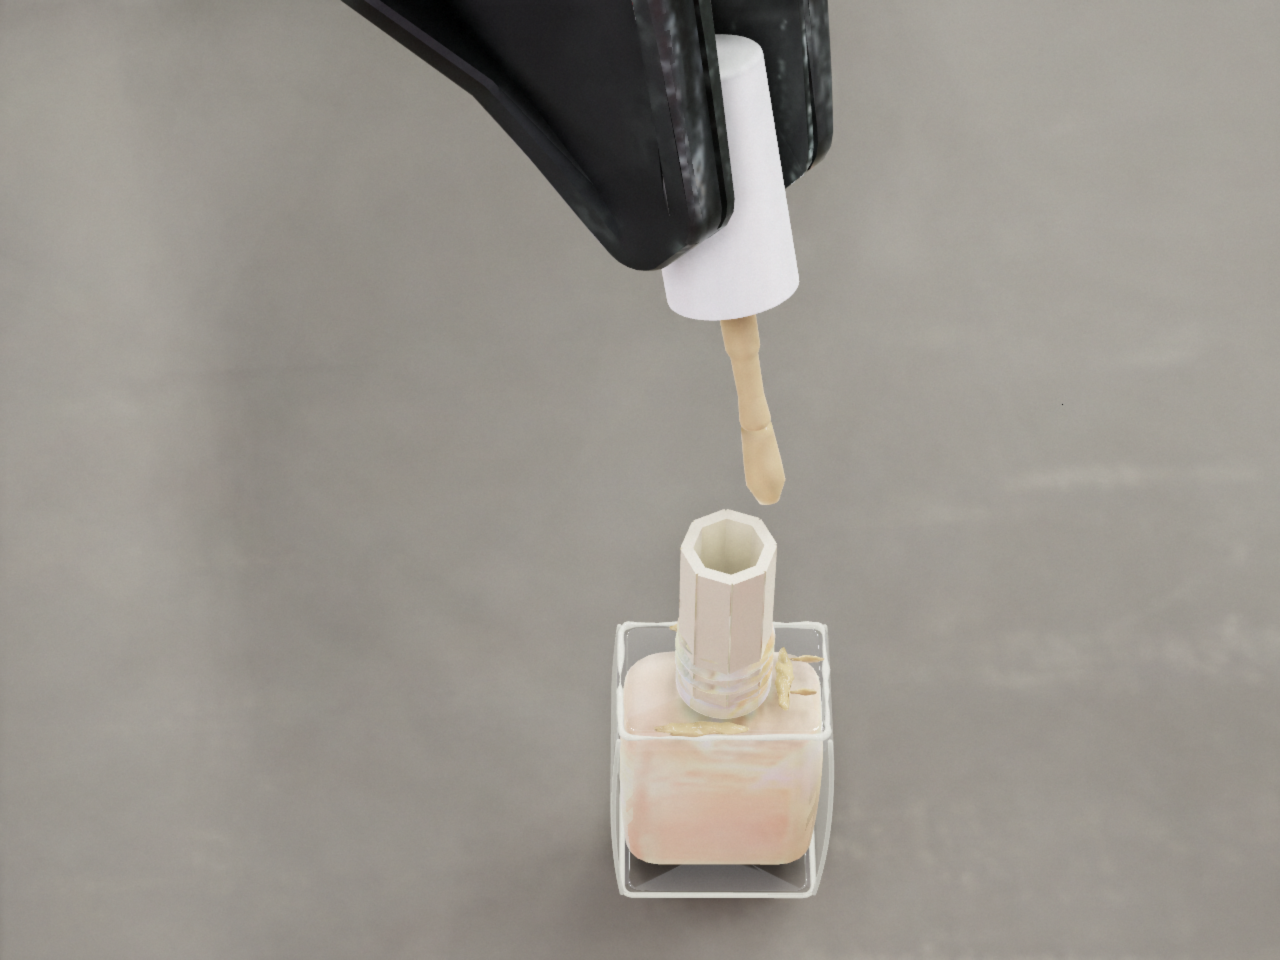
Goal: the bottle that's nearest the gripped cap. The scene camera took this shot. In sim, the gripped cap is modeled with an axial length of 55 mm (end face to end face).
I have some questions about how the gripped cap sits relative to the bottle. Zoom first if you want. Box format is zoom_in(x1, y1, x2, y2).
zoom_in(570, 260, 990, 680)
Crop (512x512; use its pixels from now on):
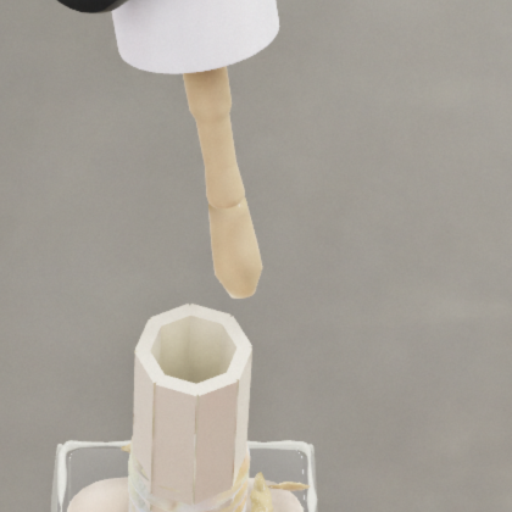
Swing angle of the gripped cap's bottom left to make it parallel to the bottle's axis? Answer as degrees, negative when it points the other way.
11
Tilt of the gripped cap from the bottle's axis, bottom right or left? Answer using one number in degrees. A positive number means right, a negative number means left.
11
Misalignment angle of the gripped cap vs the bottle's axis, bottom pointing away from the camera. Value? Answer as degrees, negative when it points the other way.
-22
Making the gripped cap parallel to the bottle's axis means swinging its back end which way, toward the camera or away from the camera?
toward
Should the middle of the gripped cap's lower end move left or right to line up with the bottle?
left
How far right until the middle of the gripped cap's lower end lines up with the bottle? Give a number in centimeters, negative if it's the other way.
-0.44
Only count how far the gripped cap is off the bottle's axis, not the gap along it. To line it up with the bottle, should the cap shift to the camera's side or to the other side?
the camera's side
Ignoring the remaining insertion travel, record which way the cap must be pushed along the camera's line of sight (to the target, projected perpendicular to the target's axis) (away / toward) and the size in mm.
Toward, 3.8 mm
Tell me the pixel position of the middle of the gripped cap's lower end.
x=242, y=293
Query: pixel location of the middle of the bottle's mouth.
x=193, y=349
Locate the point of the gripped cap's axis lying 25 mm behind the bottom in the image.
x=202, y=58
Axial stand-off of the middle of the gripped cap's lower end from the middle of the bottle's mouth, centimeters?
0.41 cm
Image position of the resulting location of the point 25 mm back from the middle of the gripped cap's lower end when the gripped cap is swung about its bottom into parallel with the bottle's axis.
x=252, y=119
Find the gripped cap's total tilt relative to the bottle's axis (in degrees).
25 deg
